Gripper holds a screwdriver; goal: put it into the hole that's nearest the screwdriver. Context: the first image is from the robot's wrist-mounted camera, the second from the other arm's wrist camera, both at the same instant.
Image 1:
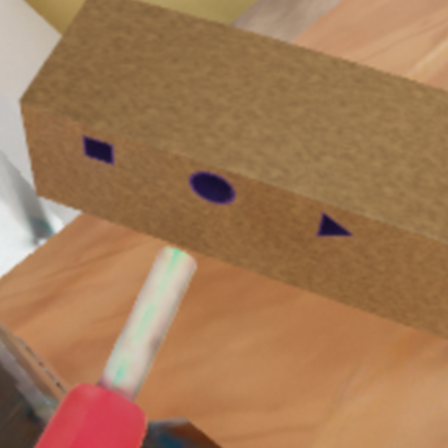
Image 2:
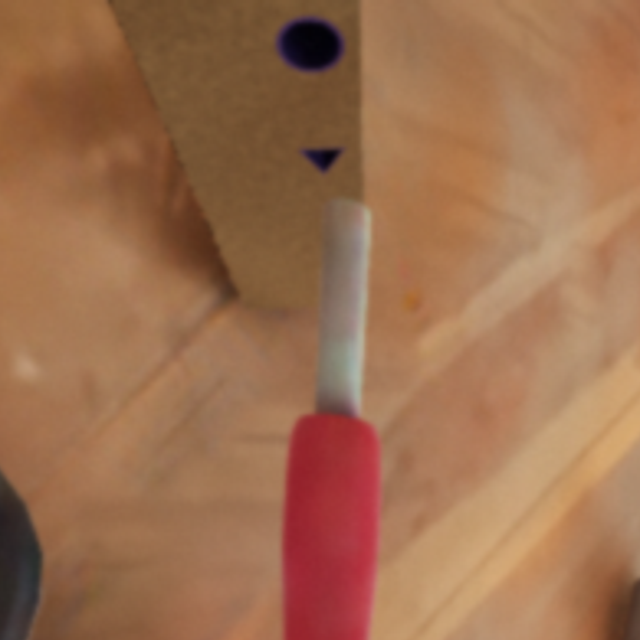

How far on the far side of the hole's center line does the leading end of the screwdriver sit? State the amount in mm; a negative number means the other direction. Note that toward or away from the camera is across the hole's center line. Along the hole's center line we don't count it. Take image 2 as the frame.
+0.8

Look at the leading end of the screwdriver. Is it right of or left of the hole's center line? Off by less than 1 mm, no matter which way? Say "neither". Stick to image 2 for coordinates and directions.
right

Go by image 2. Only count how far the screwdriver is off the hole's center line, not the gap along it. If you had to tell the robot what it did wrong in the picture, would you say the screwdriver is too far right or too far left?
I'd say it's too far right.

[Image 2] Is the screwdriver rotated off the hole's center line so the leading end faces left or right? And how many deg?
right, 8°
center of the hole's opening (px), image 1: (212, 188)
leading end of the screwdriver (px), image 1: (178, 257)
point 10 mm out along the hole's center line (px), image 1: (194, 225)
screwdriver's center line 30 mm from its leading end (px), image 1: (113, 394)
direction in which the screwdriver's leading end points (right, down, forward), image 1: [0.45, -0.80, 0.39]
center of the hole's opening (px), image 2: (310, 46)
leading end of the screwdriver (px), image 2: (346, 211)
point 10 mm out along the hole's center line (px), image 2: (317, 128)
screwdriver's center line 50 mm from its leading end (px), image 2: (331, 539)
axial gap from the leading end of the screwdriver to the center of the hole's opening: 20.4 mm
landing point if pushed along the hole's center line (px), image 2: (335, 49)
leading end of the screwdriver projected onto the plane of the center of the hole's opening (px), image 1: (216, 178)

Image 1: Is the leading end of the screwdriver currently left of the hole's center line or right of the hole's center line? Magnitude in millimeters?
0.0 mm
